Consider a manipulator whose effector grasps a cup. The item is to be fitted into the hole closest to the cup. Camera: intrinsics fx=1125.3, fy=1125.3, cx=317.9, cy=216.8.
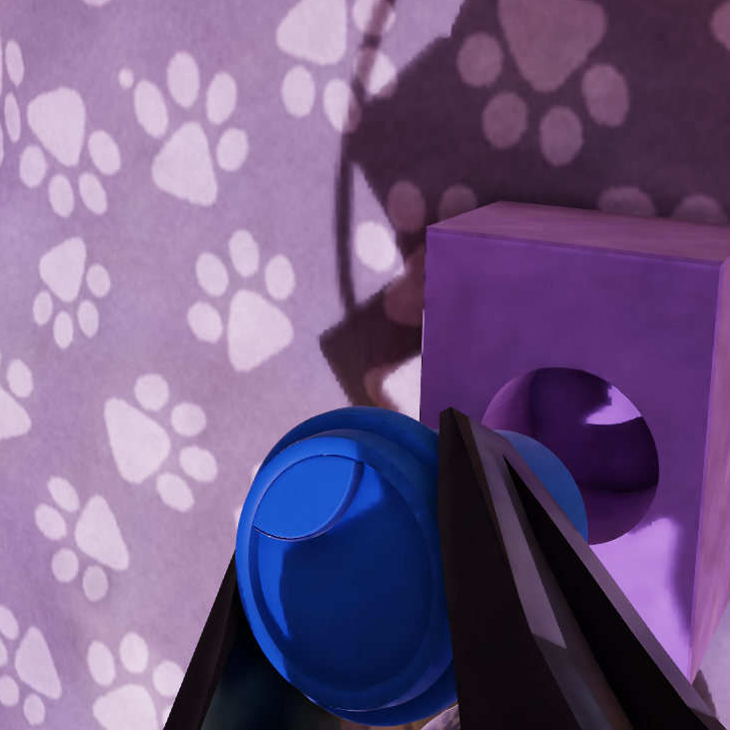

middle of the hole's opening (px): (565, 456)
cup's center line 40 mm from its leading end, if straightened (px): (390, 640)
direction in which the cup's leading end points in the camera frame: [0.61, 0.07, 0.79]
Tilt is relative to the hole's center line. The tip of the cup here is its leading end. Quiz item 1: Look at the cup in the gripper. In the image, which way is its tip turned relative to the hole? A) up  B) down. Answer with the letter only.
B
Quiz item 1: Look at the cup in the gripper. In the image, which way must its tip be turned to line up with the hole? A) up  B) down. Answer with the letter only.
A
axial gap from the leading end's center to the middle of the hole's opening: 32.5 mm
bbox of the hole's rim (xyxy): [479, 367, 658, 544]
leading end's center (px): (508, 519)
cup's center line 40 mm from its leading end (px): (356, 564)
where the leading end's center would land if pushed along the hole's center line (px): (574, 451)
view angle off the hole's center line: 27°
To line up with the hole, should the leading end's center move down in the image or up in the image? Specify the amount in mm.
down, 1.2 mm
